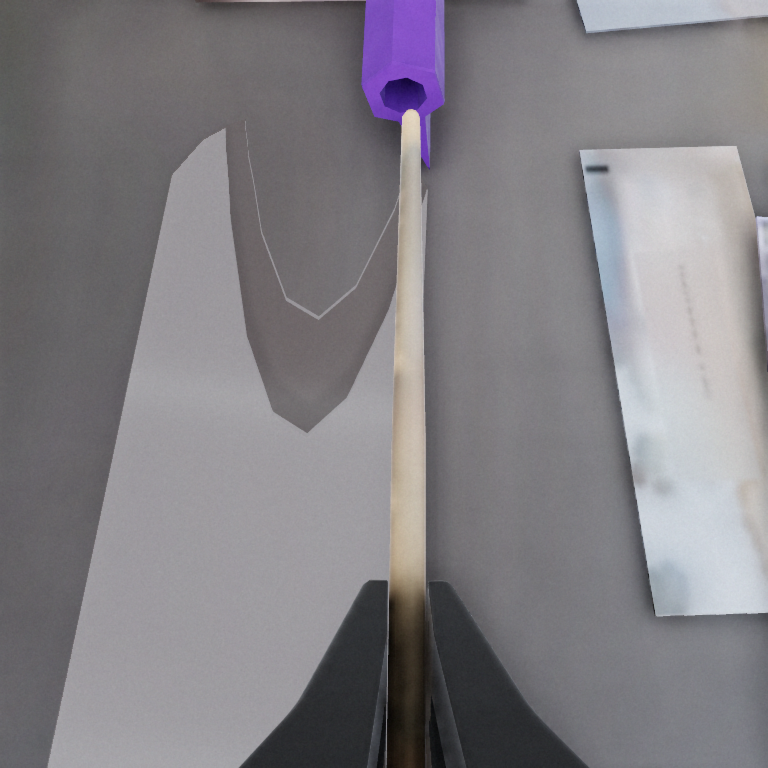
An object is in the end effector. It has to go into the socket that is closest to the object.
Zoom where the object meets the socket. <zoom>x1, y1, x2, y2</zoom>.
<zoom>290, 0, 520, 230</zoom>
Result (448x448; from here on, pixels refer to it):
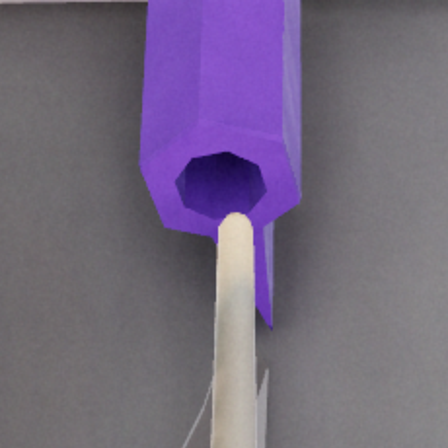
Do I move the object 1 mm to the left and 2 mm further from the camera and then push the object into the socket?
No. Swing the object's back end 3 degrees nearer to the camera, pivoting on its leading end. Then make that move, and push it straight in.
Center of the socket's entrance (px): (220, 186)
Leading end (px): (235, 219)
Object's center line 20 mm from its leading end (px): (234, 406)
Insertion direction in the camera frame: [0.03, -0.92, 0.39]
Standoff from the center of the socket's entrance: 6 mm
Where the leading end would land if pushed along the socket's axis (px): (236, 170)
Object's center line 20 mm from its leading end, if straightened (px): (232, 399)
